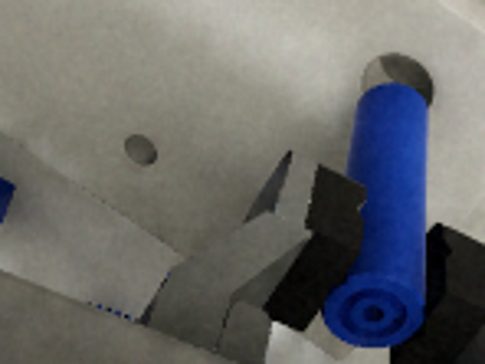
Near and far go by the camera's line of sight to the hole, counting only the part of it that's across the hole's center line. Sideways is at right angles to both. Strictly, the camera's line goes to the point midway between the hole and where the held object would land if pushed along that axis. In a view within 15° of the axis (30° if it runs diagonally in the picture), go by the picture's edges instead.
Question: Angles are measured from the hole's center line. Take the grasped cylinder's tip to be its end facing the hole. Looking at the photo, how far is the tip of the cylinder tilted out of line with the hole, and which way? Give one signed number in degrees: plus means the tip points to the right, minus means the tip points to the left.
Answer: -13.2°
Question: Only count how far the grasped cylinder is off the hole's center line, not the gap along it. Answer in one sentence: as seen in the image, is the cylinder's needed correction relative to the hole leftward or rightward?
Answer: Its needed correction is leftward.
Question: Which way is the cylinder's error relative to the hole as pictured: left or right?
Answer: Right
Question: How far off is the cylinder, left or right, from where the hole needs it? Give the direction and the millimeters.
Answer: 1 mm right
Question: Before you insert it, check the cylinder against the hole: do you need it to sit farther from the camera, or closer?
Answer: Closer
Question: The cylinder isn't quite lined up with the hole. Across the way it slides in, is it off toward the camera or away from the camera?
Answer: away
